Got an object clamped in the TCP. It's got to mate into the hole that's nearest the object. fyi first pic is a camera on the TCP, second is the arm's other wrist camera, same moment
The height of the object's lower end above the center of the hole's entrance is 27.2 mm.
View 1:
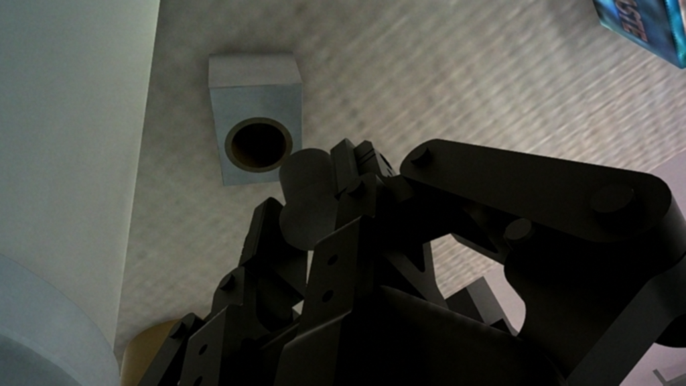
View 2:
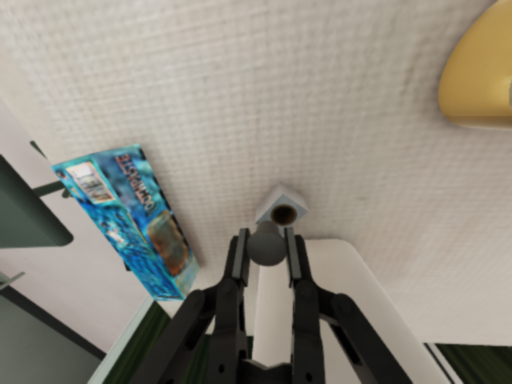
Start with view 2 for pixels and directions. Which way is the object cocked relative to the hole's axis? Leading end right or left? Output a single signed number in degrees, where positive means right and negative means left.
1

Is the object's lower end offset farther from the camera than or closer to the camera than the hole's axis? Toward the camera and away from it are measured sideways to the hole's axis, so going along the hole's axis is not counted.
closer

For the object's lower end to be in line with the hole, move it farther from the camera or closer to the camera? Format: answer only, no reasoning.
farther

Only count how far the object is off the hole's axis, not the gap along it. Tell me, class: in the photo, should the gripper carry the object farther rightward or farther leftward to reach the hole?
It should carry it farther rightward.

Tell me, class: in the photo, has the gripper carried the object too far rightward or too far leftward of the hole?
It has carried it too far leftward.

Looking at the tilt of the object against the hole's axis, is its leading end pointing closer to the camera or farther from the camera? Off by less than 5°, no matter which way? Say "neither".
farther

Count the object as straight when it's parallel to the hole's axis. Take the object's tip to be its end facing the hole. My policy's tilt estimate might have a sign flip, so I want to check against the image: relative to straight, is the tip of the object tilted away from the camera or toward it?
The tip is tilted away from the camera.
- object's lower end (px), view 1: (305, 168)
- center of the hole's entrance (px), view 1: (259, 146)
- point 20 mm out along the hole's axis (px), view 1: (263, 175)
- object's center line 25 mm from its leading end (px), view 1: (325, 218)
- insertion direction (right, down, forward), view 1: [-0.22, -0.65, 0.73]
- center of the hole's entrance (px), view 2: (283, 215)
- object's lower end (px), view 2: (267, 230)
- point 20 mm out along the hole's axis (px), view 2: (285, 228)
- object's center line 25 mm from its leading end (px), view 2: (266, 248)
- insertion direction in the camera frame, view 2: [0.07, -0.46, 0.89]
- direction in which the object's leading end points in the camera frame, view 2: [0.10, -0.32, 0.94]
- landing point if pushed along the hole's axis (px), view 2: (267, 212)
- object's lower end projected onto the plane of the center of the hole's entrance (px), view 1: (295, 128)

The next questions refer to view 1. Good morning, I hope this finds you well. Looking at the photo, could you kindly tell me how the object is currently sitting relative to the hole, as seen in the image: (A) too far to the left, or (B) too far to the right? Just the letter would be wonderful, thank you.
B

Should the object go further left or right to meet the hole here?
left
